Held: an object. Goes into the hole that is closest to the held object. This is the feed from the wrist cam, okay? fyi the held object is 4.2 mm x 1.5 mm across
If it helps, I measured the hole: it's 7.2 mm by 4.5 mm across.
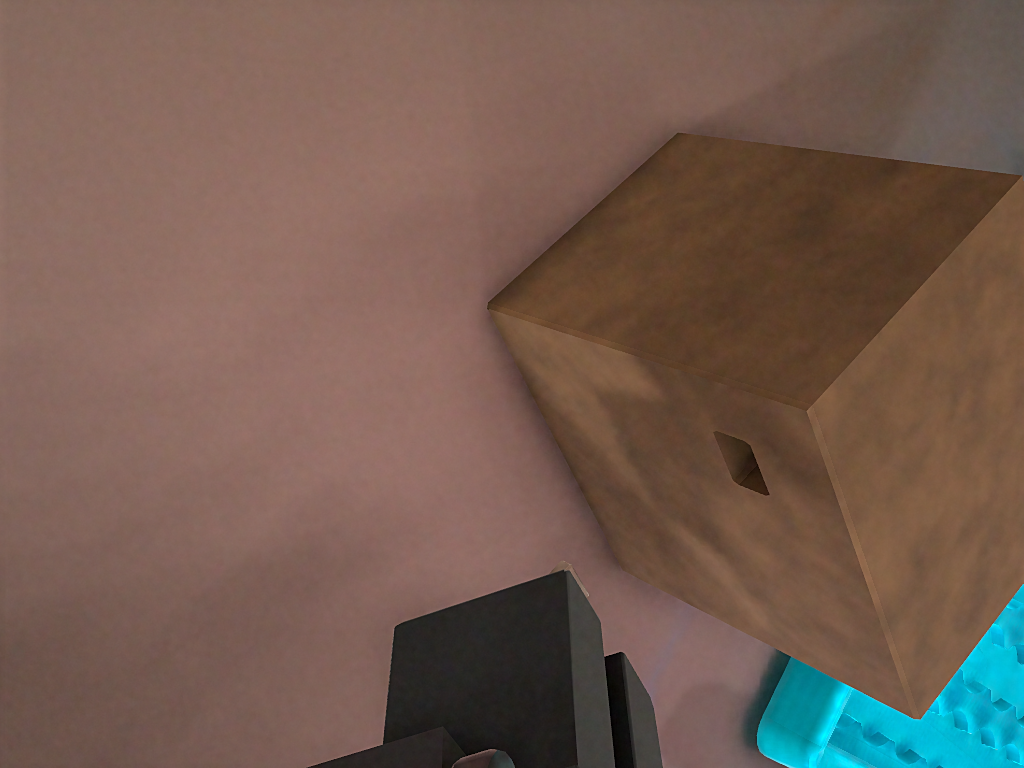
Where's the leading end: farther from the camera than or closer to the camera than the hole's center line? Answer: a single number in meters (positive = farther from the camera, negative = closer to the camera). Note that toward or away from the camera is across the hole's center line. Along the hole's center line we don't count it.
-0.0003

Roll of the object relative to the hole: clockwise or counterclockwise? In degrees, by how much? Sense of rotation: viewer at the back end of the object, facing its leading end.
Counterclockwise, 3°

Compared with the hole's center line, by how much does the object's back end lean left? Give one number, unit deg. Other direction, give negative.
-1

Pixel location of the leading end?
(576, 577)

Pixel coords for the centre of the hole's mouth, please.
(741, 463)

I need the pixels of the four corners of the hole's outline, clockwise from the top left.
(711, 429), (749, 442), (770, 497), (734, 483)

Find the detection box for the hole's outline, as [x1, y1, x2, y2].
[711, 429, 770, 497]

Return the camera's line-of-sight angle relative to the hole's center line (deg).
64°

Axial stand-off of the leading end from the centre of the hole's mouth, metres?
0.0189 m

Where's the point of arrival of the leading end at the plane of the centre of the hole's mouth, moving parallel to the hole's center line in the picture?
(711, 434)

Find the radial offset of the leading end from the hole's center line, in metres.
0.0038 m
